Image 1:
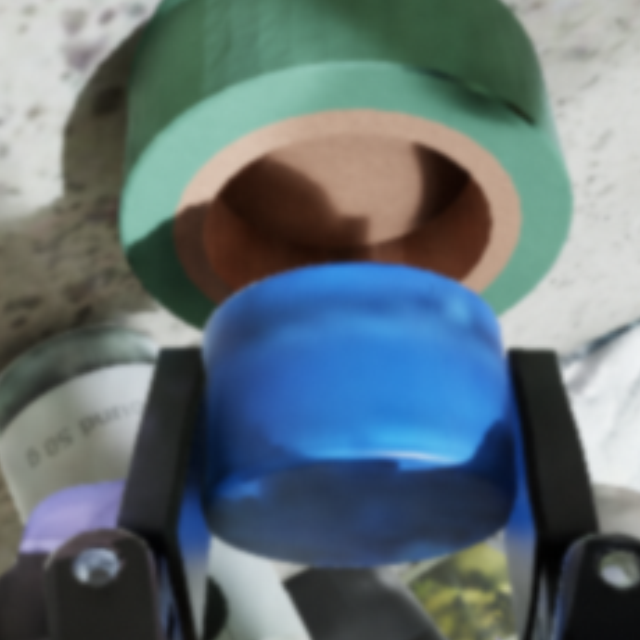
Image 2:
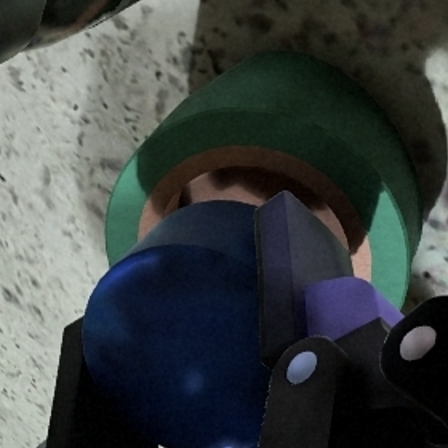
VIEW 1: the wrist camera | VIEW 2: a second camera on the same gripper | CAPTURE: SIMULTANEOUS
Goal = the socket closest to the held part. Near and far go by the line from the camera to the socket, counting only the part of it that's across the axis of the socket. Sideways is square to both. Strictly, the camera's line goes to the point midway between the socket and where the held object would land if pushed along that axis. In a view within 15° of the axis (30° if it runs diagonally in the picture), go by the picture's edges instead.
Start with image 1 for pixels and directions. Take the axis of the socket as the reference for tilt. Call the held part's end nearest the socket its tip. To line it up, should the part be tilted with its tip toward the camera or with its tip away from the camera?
Tilt it 6° with its tip away from the camera.

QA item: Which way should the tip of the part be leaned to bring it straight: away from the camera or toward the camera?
The tip should be leaned 6° away from the camera.
